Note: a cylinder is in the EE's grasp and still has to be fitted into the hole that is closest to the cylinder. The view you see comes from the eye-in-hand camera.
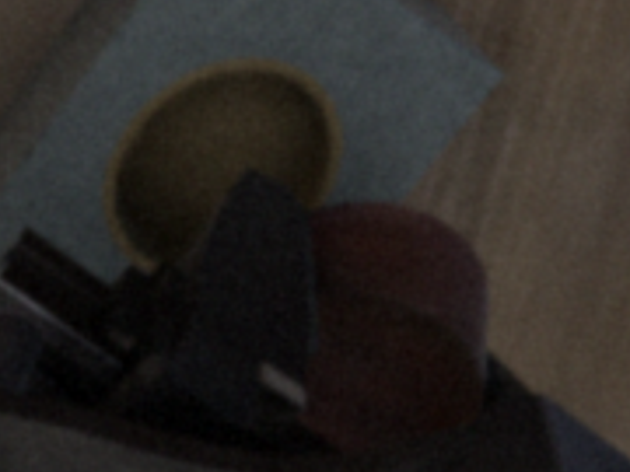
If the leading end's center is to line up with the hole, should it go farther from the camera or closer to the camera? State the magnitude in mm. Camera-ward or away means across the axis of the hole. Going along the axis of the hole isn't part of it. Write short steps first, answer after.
Leading end at [360, 299], hole at [224, 173]
Gap along the axis ≈ 37.6 mm
Pushed straight in, it lands at [306, 171]
Its miss has a component of 26.0 px farther from the camera
Scale that way ≈ 4.85 px/mm
Offset = 26.0 / 4.85 = 5.4 mm
So: closer, 5.4 mm

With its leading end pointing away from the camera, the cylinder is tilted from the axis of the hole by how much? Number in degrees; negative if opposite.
-2

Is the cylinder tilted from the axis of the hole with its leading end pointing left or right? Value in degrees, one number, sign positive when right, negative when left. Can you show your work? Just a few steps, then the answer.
Leading end at [360, 299]
10 mm back along its center line: [349, 351]
If it were straight, that would be at [378, 343]
The difference has a component of 29.4 px left
At about 7.19 px/mm, that's 29.4 / 7.19 = 4.1 mm
Its back end leans asin(4.1 / 10) = 24° that way, so its leading end points right
So: 24

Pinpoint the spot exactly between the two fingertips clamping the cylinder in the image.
[347, 315]

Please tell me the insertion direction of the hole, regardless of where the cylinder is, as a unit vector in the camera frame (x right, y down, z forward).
[-0.19, -0.35, 0.92]

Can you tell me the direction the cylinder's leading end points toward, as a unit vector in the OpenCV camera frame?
[0.21, -0.49, 0.85]
